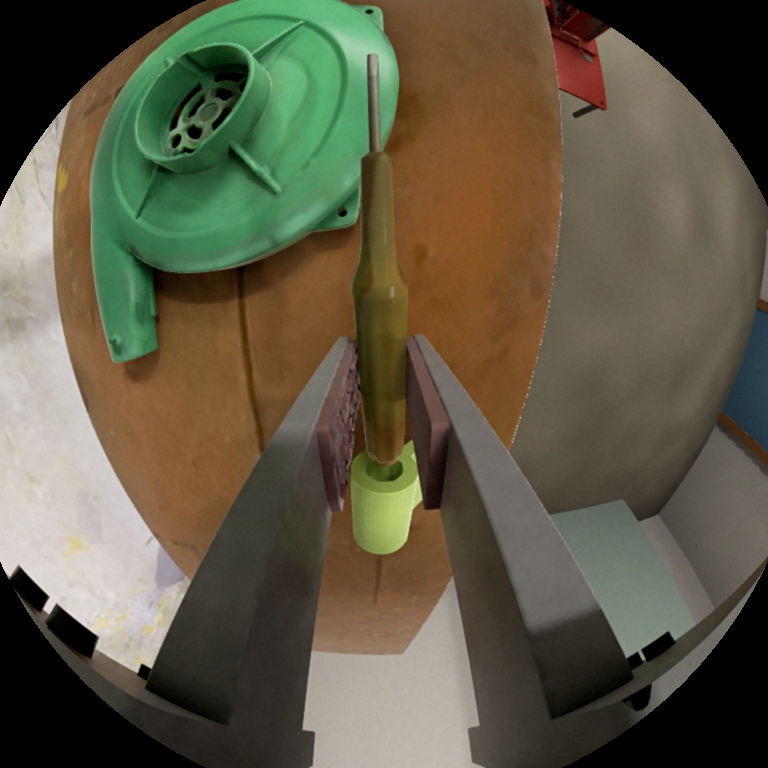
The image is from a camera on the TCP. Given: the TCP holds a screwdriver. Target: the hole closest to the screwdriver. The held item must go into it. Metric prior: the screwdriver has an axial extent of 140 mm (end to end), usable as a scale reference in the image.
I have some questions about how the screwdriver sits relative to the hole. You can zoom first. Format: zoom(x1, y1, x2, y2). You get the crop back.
zoom(280, 330, 490, 540)
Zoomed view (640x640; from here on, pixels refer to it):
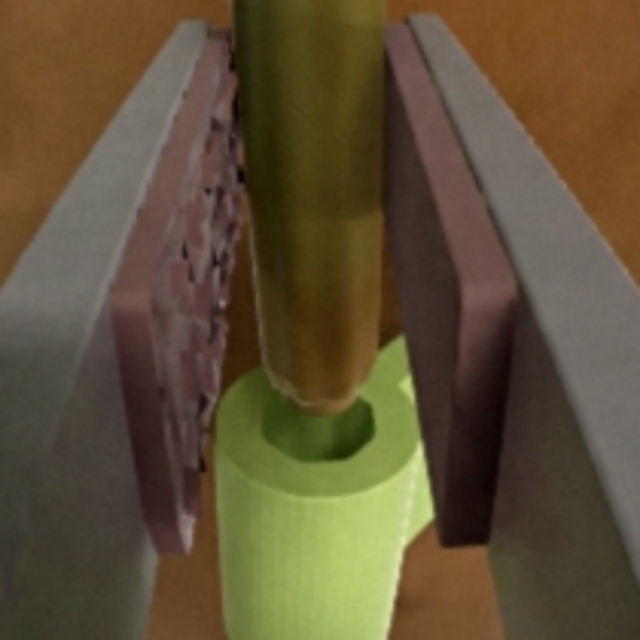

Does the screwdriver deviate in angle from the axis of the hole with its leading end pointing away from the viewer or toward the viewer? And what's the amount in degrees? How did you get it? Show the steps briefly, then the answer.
Leading end at [320, 396]
50 mm back along its center line: [309, 51]
If it were straight, that would be at [340, 36]
The difference has a component of 14.2 px toward the viewer
At about 3.3 px/mm, that's 14.2 / 3.3 = 4.3 mm
Its back end leans asin(4.3 / 50) = 5° that way, so its leading end points away from the viewer
Answer: Away, 5°

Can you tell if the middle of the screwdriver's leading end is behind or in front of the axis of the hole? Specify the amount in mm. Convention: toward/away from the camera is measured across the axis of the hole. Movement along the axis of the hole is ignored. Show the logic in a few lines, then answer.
Leading end at [320, 396], hole at [318, 421]
Gap along the axis ≈ 8.1 mm
Pushed straight in, it lands at [318, 439]
Its miss has a component of 18.1 px toward the viewer
Scale that way ≈ 4.94 px/mm
Offset = 18.1 / 4.94 = 3.7 mm
Answer: In front, 3.7 mm

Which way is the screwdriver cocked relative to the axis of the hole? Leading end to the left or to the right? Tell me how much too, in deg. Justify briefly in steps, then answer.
Leading end at [320, 396]
50 mm back along its center line: [309, 51]
If it were straight, that would be at [340, 36]
The difference has a component of 30.0 px to the left
At about 9.76 px/mm, that's 30.0 / 9.76 = 3.1 mm
Its back end leans asin(3.1 / 50) = 4° that way, so its leading end points to the right
Answer: Right, 4°

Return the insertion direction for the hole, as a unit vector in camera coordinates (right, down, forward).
[-0.04, 0.89, 0.46]
